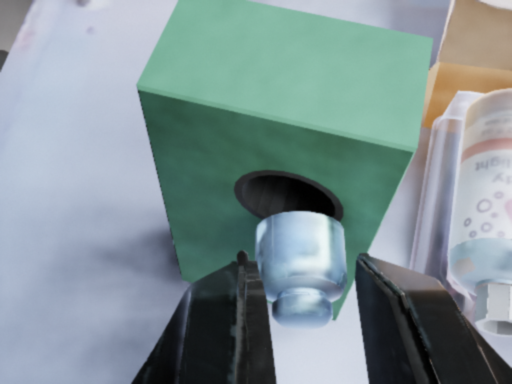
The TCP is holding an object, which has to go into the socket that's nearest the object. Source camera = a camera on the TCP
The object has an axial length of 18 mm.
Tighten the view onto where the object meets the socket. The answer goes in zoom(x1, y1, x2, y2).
zoom(190, 100, 430, 340)
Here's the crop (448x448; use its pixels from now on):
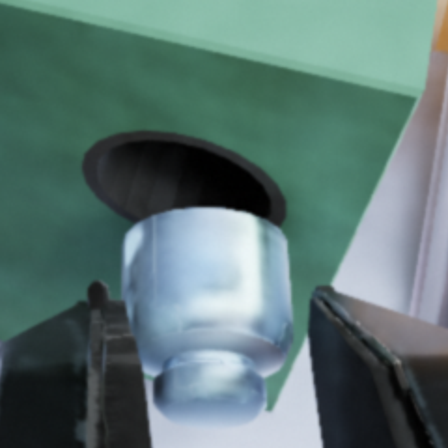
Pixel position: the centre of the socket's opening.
[182, 191]
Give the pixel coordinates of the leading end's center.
[204, 246]
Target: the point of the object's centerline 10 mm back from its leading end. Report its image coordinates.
[207, 333]
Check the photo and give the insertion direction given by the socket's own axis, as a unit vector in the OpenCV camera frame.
[0.26, -0.83, 0.50]
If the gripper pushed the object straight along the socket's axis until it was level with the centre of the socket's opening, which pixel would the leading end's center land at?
[213, 212]
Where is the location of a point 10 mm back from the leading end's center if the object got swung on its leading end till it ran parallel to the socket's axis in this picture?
[182, 331]
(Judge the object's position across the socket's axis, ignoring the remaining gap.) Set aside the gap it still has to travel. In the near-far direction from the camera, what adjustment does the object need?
Move it nearer the camera.
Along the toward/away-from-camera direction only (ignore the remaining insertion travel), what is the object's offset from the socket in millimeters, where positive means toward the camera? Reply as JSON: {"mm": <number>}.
{"mm": -2.5}
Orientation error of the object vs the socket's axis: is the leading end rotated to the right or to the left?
Left
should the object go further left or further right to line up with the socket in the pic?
further left
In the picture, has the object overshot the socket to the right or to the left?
It has overshot to the right.
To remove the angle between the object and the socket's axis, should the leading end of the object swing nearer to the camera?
Yes
